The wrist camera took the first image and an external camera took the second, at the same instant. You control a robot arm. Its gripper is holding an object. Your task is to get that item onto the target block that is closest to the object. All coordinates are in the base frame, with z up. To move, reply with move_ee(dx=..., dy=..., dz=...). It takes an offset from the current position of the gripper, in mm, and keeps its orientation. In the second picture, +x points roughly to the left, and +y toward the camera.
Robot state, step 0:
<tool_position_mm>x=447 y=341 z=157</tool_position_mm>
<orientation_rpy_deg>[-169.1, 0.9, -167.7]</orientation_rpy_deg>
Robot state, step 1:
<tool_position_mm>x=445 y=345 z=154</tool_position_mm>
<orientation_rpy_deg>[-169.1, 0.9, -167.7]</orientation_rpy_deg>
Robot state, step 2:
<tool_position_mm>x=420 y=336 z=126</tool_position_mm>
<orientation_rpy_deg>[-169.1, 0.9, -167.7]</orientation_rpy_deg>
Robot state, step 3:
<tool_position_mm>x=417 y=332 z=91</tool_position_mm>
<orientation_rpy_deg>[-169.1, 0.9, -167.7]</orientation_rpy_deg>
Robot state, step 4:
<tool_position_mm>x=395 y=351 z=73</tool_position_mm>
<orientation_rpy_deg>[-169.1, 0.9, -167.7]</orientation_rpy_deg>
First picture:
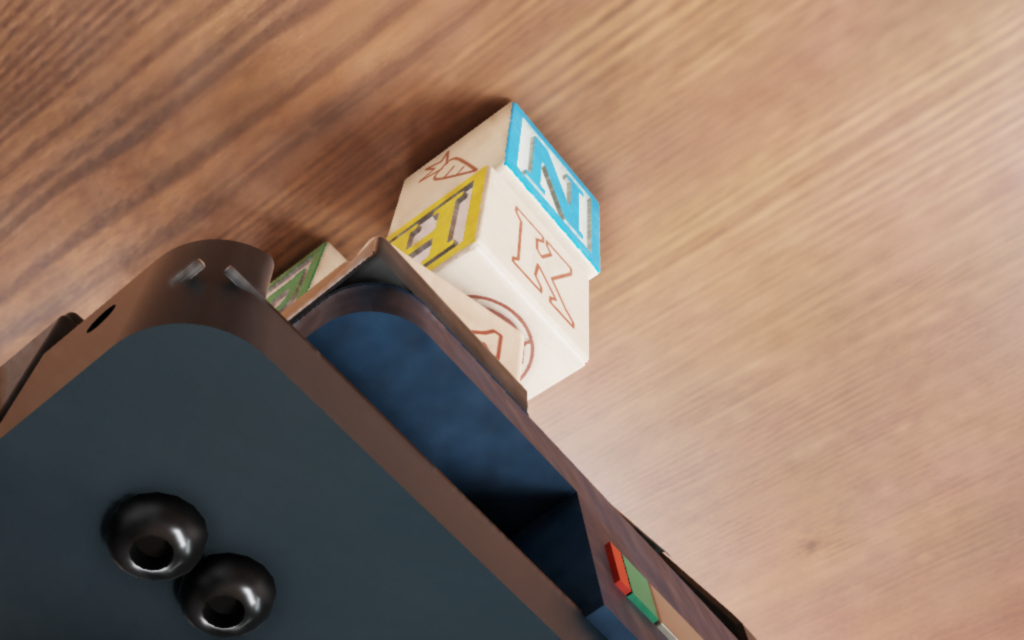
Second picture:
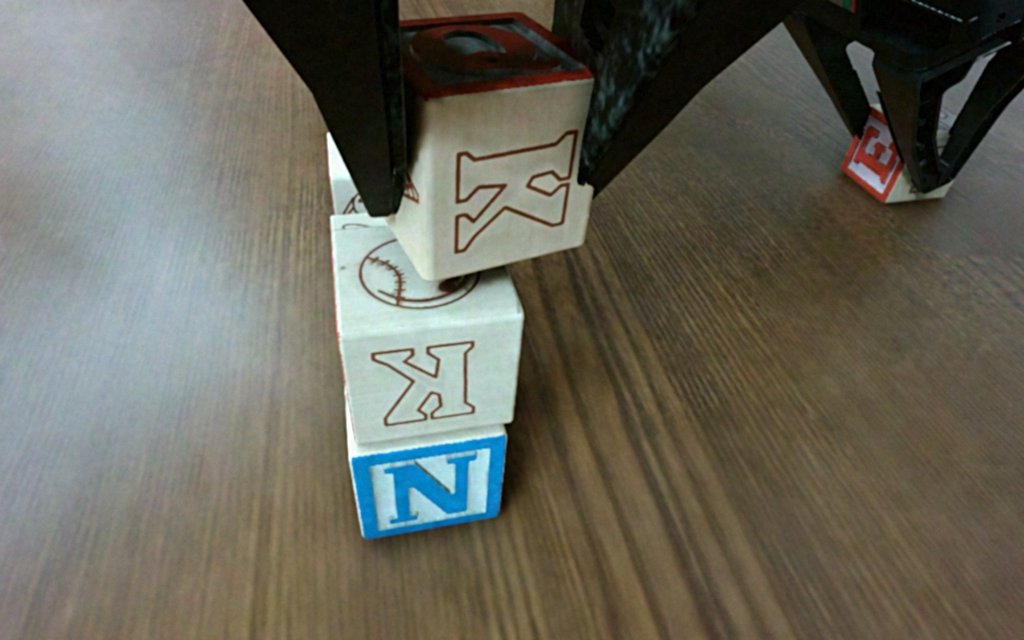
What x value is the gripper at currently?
395 mm

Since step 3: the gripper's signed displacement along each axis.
x=-22 y=19 z=-18

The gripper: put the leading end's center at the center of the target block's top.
move_ee(dx=9, dy=7, dz=-6)

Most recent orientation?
[-169.1, 0.9, -167.7]
